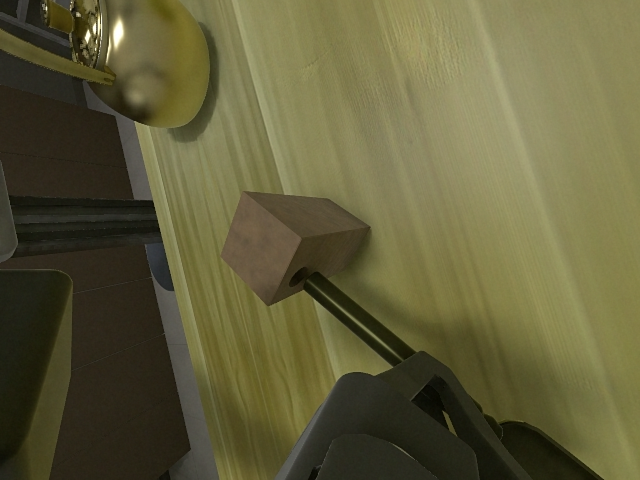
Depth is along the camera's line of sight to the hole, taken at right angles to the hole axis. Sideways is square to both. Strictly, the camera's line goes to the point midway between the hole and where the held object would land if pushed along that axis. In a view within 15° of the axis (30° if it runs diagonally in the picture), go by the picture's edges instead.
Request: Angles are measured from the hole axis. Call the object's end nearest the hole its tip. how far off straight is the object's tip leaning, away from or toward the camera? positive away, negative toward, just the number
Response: +5°
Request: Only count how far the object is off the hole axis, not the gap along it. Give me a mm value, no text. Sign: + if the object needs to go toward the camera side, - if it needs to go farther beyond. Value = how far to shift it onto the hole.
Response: 10
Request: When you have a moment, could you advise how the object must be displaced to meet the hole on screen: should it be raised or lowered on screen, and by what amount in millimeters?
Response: Lowered, 3 mm
